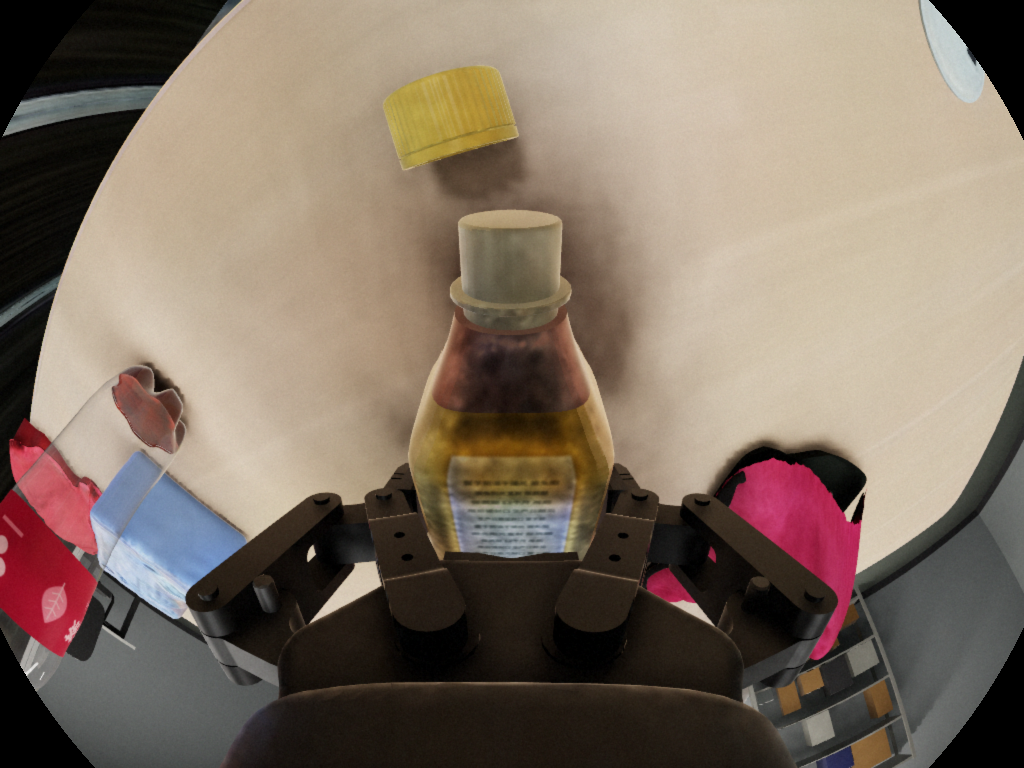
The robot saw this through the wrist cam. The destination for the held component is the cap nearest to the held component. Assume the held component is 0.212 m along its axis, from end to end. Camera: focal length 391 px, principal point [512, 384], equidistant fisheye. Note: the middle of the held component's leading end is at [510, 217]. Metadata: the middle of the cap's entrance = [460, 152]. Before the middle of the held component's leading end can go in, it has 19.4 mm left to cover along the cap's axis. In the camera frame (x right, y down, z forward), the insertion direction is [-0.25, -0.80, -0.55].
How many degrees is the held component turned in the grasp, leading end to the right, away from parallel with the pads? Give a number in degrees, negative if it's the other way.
0
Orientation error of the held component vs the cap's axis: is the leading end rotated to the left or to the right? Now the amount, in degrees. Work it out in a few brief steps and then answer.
Leading end at [510, 217]
50 mm back along its center line: [511, 384]
If it were straight, that would be at [552, 381]
The difference has a component of 40.4 px to the left
At about 3.3 px/mm, that's 40.4 / 3.3 = 12.2 mm
Its back end leans asin(12.2 / 50) = 14° that way, so its leading end points to the right
Final answer: 14° right
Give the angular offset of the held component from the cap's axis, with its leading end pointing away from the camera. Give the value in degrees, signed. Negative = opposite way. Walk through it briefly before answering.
If it were straight, the held component would be seen about 100° from end-on
It's seen about 101° from end-on
Its back end leans 101 - 100 = 1° further from the camera, so its leading end points nearer to the camera
Final answer: -1
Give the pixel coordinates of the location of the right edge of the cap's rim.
[510, 138]
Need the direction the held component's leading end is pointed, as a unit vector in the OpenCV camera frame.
[0.00, -0.81, -0.58]
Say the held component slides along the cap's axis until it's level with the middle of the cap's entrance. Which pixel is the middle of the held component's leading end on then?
[489, 143]
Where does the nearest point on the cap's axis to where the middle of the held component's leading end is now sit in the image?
[481, 220]
